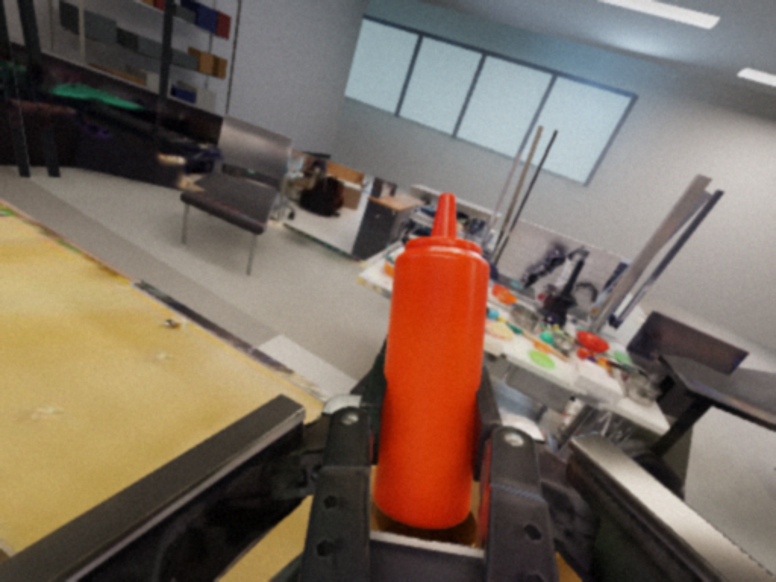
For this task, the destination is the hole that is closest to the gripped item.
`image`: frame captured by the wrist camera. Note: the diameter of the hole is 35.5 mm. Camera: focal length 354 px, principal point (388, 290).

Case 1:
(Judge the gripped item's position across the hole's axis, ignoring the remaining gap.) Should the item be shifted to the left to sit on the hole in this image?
No
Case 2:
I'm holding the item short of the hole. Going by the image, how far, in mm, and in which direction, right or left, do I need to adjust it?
2.3 mm, right
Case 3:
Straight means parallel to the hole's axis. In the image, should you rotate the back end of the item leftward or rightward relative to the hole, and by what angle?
Rightward, 2°
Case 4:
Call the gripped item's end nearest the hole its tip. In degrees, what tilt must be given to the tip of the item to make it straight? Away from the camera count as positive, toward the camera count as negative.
+10°
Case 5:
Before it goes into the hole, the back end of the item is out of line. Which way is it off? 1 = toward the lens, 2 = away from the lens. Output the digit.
2
